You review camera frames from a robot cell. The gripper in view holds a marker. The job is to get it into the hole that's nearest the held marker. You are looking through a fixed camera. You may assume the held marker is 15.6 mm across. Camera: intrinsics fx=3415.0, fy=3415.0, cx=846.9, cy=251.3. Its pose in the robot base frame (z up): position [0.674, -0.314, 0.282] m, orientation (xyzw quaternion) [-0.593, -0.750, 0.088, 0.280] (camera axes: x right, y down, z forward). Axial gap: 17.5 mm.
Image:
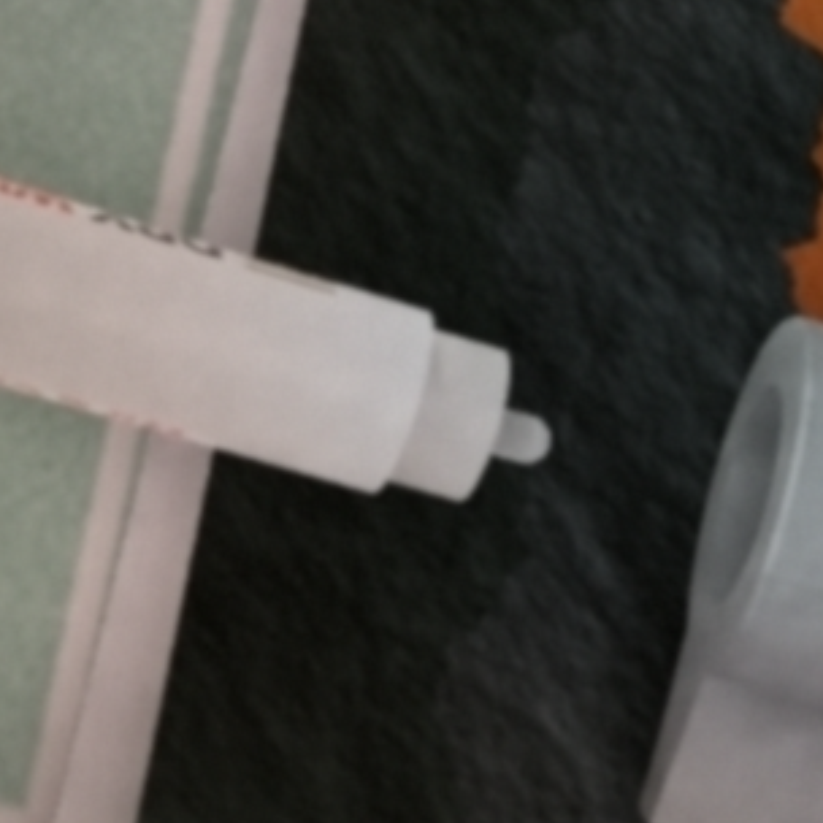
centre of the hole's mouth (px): (745, 493)
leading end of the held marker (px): (548, 445)
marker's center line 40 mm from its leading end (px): (85, 307)
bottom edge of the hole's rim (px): (716, 604)
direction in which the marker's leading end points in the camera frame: [0.91, 0.30, 0.31]
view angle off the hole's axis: 78.4°
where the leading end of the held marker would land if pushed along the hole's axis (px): (745, 496)
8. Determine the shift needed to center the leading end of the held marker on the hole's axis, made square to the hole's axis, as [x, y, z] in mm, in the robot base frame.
[-0.3, 0.0, -0.1]
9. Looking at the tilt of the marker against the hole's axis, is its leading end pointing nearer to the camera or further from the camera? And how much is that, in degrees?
further, 5.8°
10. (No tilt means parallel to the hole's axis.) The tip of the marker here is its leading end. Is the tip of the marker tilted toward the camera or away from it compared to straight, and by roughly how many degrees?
Away from the camera, 5.8°
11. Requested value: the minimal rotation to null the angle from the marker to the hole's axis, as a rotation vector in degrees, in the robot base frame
[6, 0, -1]
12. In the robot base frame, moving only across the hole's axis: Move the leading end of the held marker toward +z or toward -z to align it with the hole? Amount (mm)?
-z, 0.1 mm
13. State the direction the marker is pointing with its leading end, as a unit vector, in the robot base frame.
[-0.04, 0.99, -0.10]
